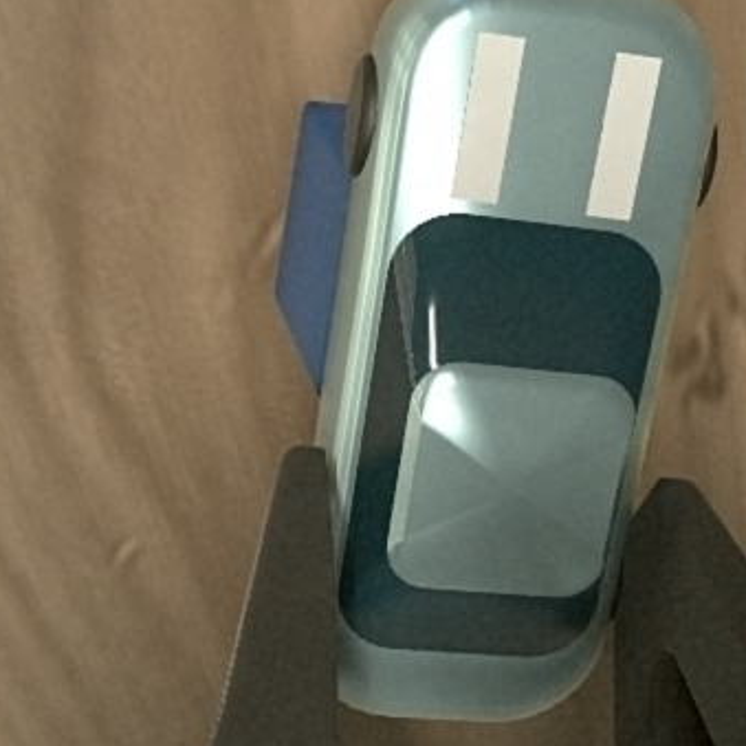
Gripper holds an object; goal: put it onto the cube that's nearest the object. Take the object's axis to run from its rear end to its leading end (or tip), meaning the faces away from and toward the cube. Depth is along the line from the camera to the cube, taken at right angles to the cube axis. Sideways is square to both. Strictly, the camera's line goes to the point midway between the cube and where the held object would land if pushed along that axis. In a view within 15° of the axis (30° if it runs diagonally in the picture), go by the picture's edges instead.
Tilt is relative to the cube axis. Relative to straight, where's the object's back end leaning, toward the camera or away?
It's leaning toward the camera.

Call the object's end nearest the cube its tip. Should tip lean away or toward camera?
toward
